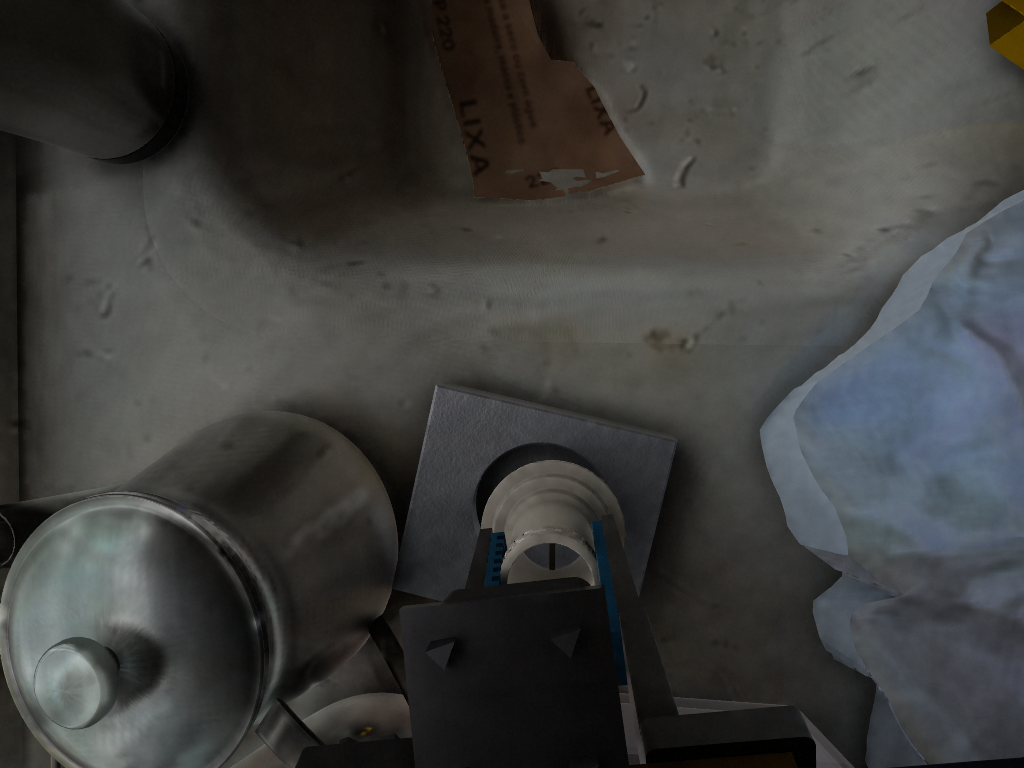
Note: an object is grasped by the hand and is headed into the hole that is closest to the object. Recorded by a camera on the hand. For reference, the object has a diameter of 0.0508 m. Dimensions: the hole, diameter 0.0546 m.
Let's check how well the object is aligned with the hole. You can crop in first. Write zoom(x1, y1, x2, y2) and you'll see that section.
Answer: zoom(390, 360, 680, 650)
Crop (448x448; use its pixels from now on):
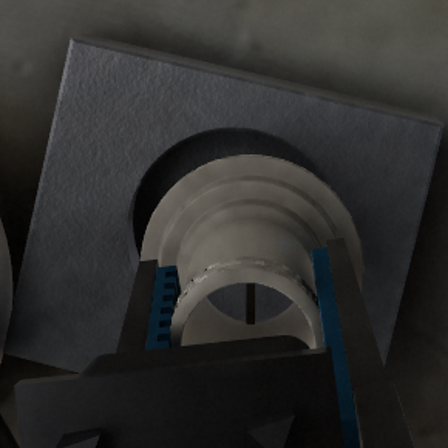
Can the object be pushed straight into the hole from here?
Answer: No. Shift the object 4.8 mm left. Then slide it straight in.
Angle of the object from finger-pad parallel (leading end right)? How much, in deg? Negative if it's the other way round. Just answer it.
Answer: -1
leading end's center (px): (251,264)
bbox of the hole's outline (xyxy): [127, 127, 343, 341]
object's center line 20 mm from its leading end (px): (250,290)
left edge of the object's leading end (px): (141,251)
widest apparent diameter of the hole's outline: 218 px
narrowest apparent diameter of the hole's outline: 211 px
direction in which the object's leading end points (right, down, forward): [0.08, -0.04, 1.00]
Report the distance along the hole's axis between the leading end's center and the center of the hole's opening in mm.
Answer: Hard to tell when looking along the axis: roughly 8 to 34 mm. A look from the side would help.
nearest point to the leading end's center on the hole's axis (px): (230,259)
